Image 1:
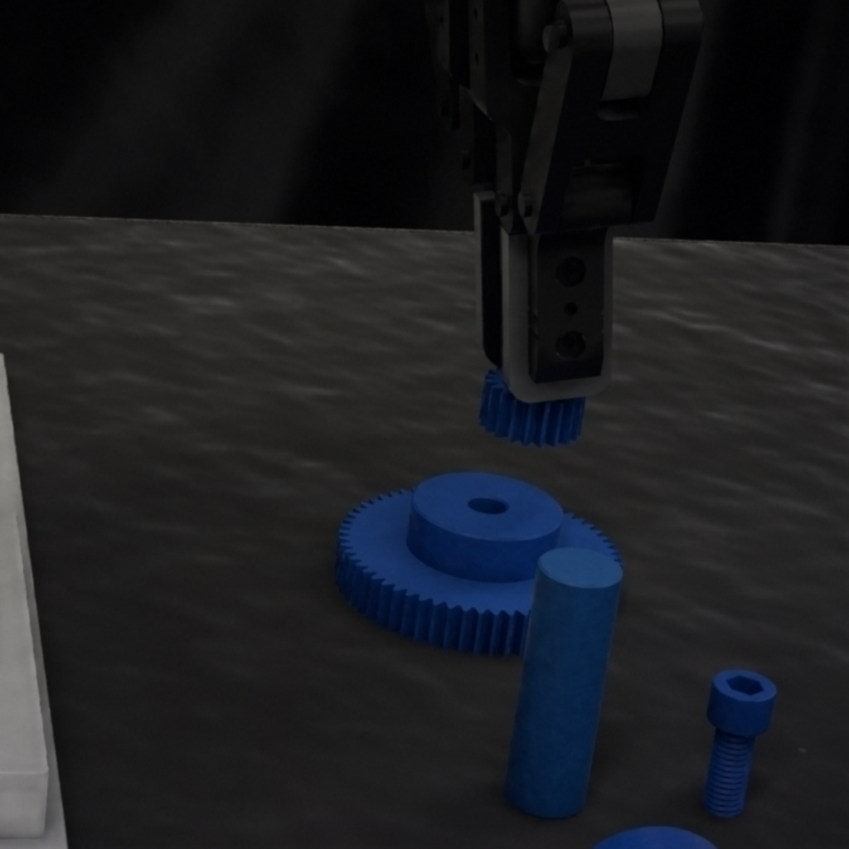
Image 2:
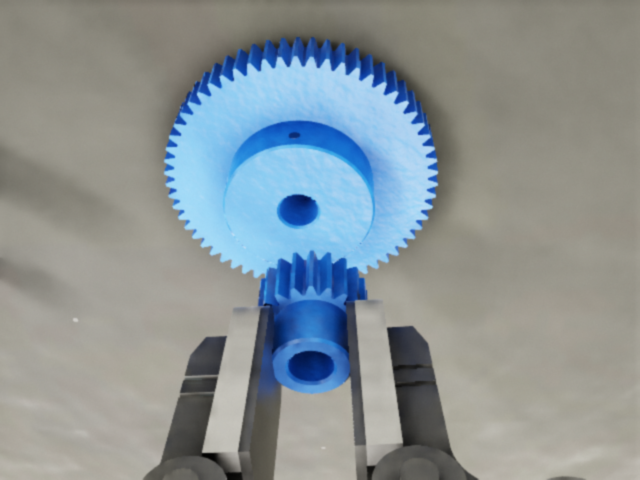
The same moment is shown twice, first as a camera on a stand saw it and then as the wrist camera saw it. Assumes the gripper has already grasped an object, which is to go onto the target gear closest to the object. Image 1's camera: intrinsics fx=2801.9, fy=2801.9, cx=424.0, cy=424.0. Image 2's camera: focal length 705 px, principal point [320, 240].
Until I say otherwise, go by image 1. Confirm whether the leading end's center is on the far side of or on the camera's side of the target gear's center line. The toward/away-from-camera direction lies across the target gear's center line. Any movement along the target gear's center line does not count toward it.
Far side
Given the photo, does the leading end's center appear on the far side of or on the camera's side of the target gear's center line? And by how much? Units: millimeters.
Far side, 5.4 mm
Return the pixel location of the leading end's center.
[529, 426]
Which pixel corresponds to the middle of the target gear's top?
[487, 504]
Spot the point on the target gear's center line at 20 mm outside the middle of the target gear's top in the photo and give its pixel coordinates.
[499, 419]
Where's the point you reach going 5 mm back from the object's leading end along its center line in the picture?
[532, 405]
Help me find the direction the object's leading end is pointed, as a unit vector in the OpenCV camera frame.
[-0.12, 0.92, 0.38]
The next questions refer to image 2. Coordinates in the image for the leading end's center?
[313, 291]
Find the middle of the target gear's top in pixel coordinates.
[298, 211]
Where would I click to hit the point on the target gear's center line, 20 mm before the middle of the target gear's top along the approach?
[293, 273]
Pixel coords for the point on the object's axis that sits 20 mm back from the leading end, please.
[311, 367]
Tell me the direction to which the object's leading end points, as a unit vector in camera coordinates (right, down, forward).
[0.01, -0.63, 0.78]
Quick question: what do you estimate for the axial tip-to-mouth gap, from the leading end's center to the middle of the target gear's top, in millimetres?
16.9 mm
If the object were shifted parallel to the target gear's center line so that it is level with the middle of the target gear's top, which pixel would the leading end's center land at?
[315, 239]
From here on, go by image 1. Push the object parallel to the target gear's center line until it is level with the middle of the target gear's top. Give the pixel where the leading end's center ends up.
[518, 498]
